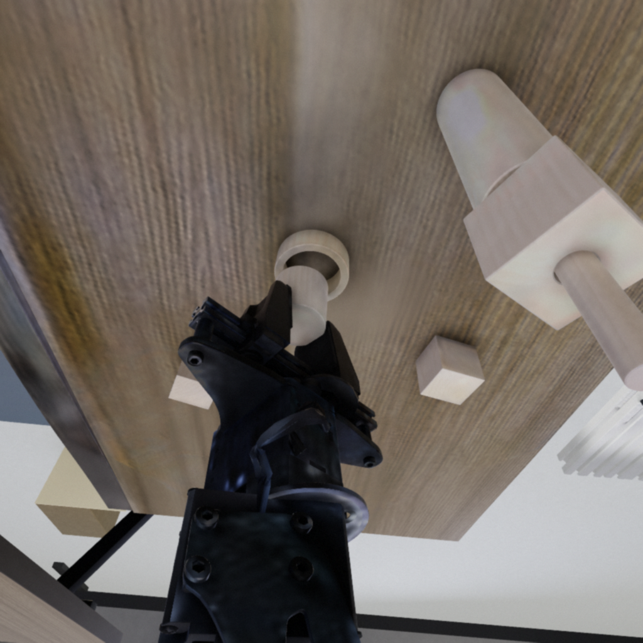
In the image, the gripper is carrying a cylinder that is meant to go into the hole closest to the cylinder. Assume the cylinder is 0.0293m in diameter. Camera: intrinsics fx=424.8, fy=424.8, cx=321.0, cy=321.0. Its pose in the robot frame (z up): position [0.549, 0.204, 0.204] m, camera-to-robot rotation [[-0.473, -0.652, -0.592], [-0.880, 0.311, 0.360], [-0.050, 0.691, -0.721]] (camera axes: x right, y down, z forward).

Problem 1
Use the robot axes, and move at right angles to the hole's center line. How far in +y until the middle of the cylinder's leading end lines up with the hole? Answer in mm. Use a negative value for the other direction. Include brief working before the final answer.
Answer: Move right ≈ 4.7 mm, along [-0.58, -0.82, 0.00]
Move away from the camera ≈ -2.0 mm, along [-0.82, 0.58, 0.00]
y: 4.7 × -0.82 + -2.0 × 0.58 = -5.0 mm
Answer: -5.0
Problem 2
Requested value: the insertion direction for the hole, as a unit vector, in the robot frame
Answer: [0.00, 0.00, -1.00]
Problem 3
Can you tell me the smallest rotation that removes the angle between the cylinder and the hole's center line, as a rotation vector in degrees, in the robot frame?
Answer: [0, -1, 0]
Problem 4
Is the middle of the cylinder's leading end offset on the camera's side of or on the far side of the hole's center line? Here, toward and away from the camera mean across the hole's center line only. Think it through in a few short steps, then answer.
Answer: Leading end at (301, 287), hole at (311, 276)
Gap along the axis ≈ 8.5 mm
Pushed straight in, it lands at (302, 277)
Its miss has a component of 2.8 px away from the camera
Scale that way ≈ 1.41 px/mm
Offset = 2.8 / 1.41 = 2.0 mm
Answer: far side
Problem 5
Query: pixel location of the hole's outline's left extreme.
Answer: (282, 272)
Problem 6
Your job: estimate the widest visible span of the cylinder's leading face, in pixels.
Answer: 54
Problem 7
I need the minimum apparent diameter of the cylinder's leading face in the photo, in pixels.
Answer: 42
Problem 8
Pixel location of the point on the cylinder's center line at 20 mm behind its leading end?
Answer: (298, 311)
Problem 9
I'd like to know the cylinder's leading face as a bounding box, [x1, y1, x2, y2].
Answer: [274, 265, 328, 307]
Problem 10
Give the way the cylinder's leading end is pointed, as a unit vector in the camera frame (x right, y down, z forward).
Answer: [0.05, -0.68, 0.73]
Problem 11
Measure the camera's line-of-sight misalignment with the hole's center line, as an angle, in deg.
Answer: 38
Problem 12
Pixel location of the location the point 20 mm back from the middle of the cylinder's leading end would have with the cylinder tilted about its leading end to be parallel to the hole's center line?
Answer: (298, 311)
